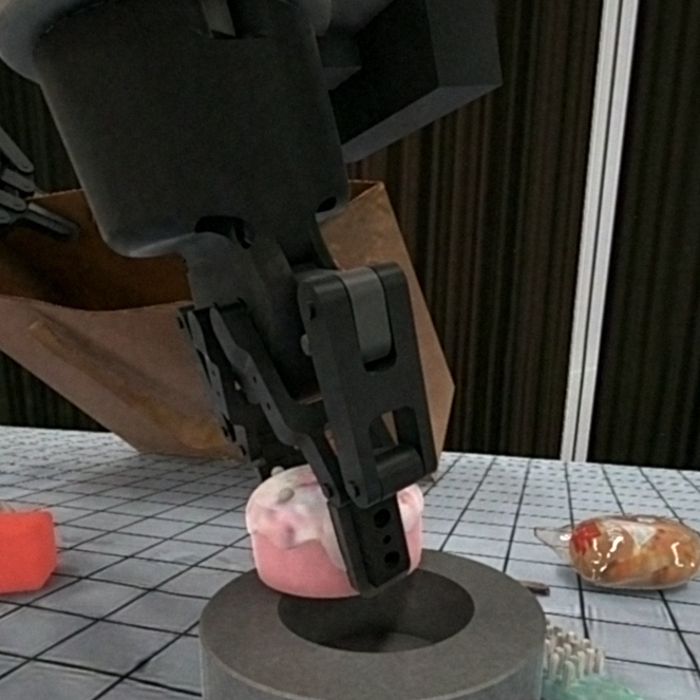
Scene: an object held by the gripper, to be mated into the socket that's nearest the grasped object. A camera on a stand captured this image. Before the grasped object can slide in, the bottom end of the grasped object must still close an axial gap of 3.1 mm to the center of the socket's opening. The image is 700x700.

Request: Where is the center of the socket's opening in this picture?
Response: [377, 600]
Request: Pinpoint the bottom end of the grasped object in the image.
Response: [341, 563]
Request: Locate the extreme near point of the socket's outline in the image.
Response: [381, 653]
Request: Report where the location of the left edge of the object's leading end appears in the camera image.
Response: [261, 569]
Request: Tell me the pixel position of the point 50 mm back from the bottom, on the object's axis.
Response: [332, 441]
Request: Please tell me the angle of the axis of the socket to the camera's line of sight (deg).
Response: 64°
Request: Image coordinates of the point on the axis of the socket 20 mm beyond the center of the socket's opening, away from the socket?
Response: [378, 547]
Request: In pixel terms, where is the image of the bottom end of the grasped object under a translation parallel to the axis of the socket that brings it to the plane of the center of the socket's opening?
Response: [341, 570]
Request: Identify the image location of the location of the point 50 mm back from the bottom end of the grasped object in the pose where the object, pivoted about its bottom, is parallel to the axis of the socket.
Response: [341, 440]
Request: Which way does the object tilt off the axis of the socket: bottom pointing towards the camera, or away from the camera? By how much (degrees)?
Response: away, 2°
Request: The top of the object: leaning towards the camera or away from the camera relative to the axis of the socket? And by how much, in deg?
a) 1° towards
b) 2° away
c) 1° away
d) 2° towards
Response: d
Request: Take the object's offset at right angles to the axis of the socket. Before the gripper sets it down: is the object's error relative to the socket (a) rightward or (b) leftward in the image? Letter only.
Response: b
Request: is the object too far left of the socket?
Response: yes
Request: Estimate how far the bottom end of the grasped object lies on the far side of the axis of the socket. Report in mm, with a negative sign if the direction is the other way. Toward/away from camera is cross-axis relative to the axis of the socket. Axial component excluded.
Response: 28.1
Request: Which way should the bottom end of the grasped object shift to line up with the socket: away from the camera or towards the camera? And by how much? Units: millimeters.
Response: towards, 28.1 mm
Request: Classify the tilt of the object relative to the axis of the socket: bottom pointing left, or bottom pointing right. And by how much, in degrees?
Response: right, 4°
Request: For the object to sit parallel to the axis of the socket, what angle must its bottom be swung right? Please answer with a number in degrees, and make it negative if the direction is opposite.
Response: -4
